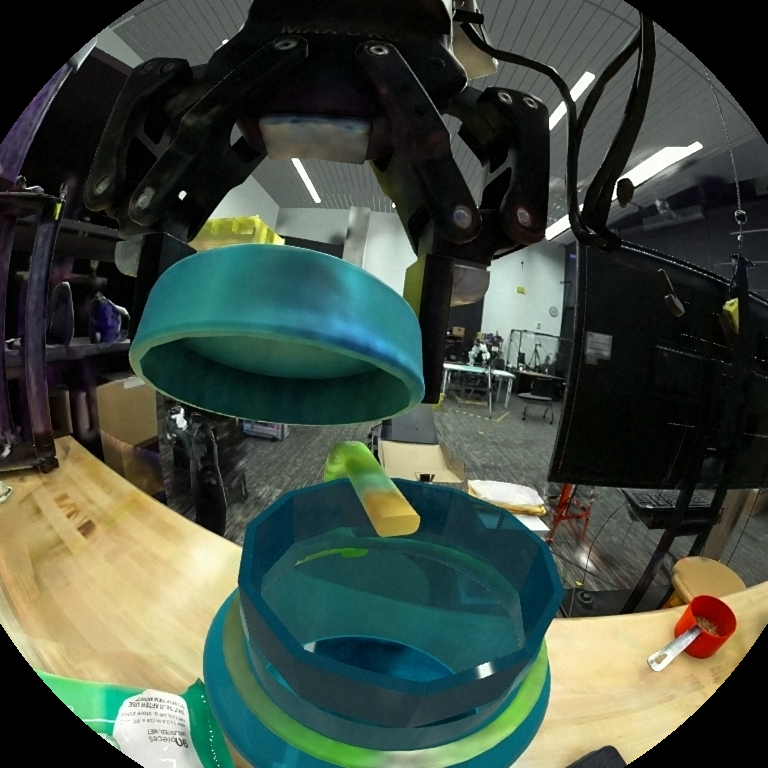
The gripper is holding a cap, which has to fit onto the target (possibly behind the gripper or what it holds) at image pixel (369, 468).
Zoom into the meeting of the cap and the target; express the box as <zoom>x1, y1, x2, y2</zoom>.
<zoom>20, 220, 470, 670</zoom>
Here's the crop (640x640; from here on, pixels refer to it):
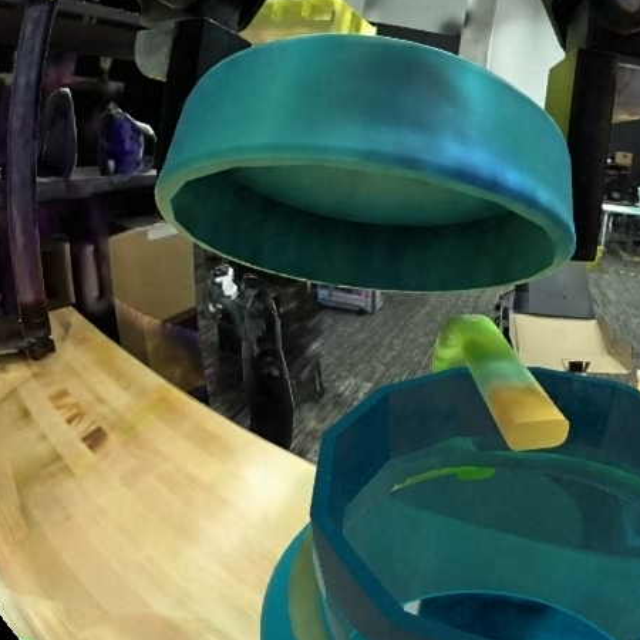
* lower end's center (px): (360, 255)
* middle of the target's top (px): (496, 353)
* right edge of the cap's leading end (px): (565, 268)
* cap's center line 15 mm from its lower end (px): (371, 171)
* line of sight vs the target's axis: 66°
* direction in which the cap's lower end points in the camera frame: [-0.01, 0.95, -0.31]
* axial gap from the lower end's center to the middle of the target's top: 16 mm
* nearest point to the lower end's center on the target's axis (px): (507, 265)
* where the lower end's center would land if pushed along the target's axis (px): (358, 346)
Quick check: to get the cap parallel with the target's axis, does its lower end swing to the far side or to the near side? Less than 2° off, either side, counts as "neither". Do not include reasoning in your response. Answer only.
far side
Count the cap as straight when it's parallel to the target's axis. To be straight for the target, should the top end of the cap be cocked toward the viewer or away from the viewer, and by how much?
Toward the viewer, 27°
